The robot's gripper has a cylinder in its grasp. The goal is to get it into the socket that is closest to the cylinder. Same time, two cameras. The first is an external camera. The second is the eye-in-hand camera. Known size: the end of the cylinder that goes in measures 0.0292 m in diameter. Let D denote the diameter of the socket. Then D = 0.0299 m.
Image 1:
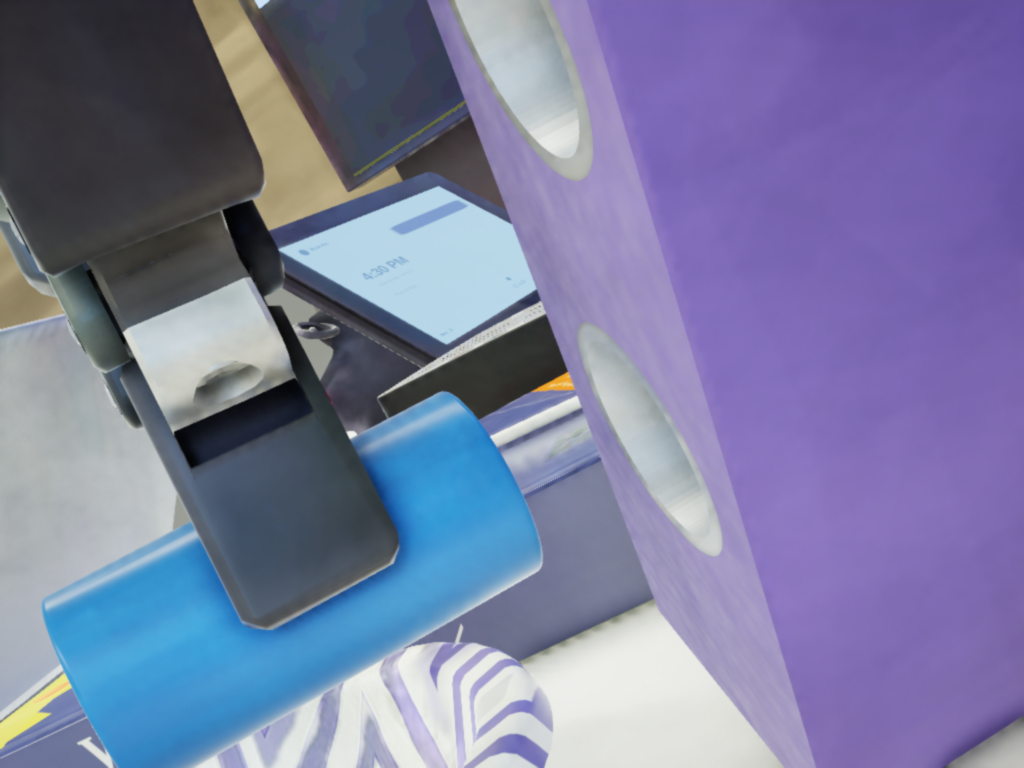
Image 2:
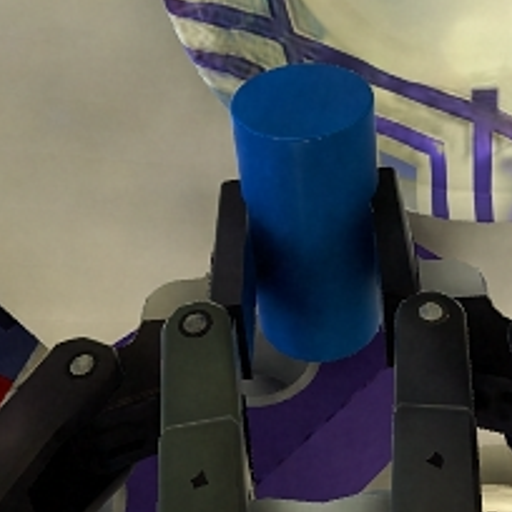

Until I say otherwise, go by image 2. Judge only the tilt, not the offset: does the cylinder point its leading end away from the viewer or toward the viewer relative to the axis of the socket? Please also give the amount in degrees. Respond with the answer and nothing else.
0 degrees
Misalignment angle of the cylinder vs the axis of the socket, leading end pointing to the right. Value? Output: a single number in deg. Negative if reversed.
7
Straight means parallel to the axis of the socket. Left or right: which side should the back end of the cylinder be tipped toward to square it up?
Right
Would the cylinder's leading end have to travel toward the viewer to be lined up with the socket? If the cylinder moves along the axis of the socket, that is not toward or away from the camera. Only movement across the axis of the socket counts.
no
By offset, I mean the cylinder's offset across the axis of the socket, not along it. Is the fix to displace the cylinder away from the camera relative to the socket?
Yes
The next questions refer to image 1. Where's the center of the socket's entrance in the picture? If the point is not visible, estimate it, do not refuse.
[646, 439]
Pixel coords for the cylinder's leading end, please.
[490, 479]
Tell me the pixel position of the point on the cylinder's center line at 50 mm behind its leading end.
[167, 658]
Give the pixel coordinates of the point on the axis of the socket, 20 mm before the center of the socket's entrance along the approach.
[515, 514]
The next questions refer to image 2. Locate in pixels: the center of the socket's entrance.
[252, 347]
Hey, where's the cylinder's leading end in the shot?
[321, 313]
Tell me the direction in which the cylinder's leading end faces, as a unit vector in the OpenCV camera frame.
[0.07, 0.88, 0.47]
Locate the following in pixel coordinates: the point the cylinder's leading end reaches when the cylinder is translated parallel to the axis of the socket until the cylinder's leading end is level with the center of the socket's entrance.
[317, 369]
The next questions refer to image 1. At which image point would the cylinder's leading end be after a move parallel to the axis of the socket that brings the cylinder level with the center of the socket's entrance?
[604, 415]
